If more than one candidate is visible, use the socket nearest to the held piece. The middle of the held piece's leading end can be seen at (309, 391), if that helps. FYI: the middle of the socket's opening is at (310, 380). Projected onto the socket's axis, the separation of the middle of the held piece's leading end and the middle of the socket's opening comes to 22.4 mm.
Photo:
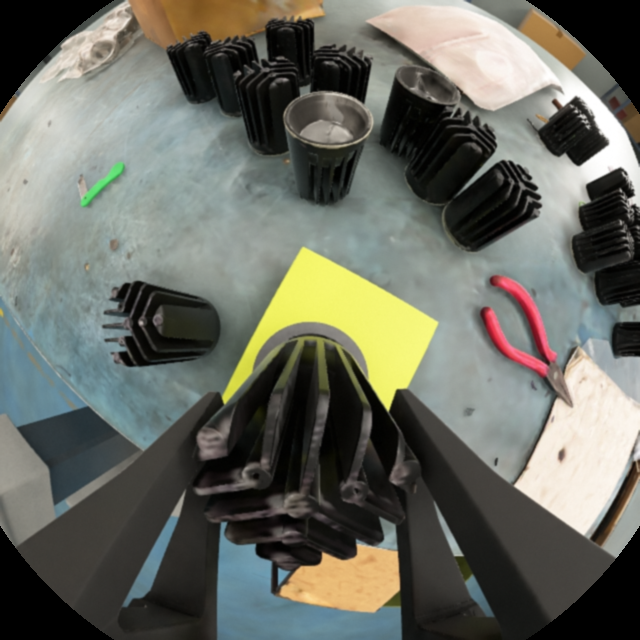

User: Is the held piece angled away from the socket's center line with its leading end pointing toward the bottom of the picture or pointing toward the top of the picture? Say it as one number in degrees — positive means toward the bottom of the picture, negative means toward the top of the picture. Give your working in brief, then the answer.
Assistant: Leading end at (309, 391)
50 mm back along its center line: (306, 444)
If it were straight, that would be at (308, 432)
The difference has a component of 12.4 px toward the bottom of the picture
At about 3.45 px/mm, that's 12.4 / 3.45 = 3.6 mm
Its tail end leans asin(3.6 / 50) = 4° that way, so its leading end points toward the top of the picture
Answer: -4
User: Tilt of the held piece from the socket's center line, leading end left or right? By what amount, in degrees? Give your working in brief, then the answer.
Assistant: Leading end at (309, 391)
50 mm back along its center line: (306, 444)
If it were straight, that would be at (308, 432)
The difference has a component of 2.9 px left
At about 3.86 px/mm, that's 2.9 / 3.86 = 0.8 mm
Its tail end leans asin(0.8 / 50) = 1° that way, so its leading end points right
Answer: right, 1°
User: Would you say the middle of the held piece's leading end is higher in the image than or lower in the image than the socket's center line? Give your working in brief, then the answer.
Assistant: Leading end at (309, 391), socket at (310, 380)
Gap along the axis ≈ 22.4 mm
Pushed straight in, it lands at (310, 382)
Its miss has a component of 1.7 px toward the bottom of the picture
Scale that way ≈ 1.85 px/mm
Offset = 1.7 / 1.85 = 0.9 mm
Answer: lower
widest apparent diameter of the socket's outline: 95 px
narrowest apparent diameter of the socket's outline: 92 px
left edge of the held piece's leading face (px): (255, 390)
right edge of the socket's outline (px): (357, 380)
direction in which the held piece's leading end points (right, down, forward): [-0.02, -0.02, 1.00]
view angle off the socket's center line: 10°
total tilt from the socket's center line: 4°
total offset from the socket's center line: 0.9 mm
